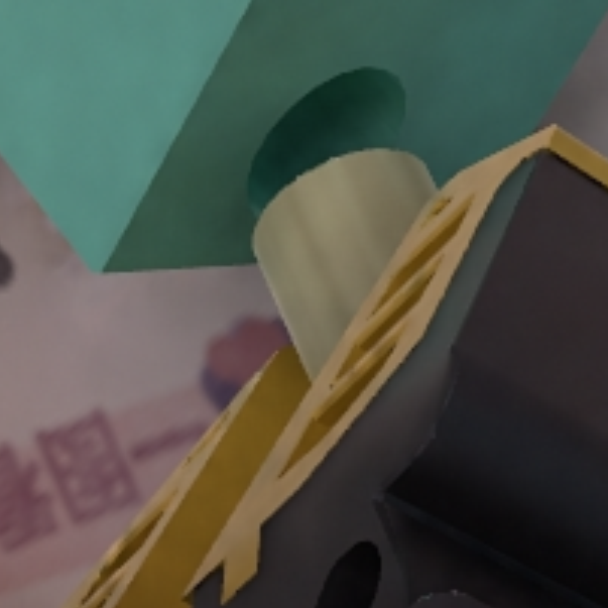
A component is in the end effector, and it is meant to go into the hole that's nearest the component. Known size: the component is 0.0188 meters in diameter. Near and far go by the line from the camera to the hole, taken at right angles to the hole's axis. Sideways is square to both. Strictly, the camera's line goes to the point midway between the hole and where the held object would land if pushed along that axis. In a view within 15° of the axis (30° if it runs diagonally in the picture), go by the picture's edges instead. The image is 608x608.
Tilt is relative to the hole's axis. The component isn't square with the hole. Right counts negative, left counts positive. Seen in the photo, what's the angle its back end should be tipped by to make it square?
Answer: -15°
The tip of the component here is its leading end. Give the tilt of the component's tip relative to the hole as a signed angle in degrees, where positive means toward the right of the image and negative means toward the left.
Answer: +15°
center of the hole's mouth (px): (328, 147)
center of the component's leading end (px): (340, 207)
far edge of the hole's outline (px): (362, 184)
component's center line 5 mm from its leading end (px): (359, 248)
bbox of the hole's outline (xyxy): [247, 67, 405, 224]
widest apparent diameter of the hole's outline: 197 px
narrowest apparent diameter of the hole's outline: 104 px
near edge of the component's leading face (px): (303, 169)
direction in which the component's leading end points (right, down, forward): [-0.41, -0.68, 0.60]
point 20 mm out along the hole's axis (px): (451, 275)
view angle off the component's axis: 60 deg
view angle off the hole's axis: 58 deg
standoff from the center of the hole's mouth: 6 mm
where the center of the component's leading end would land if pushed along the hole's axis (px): (303, 168)
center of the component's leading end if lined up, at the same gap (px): (365, 186)
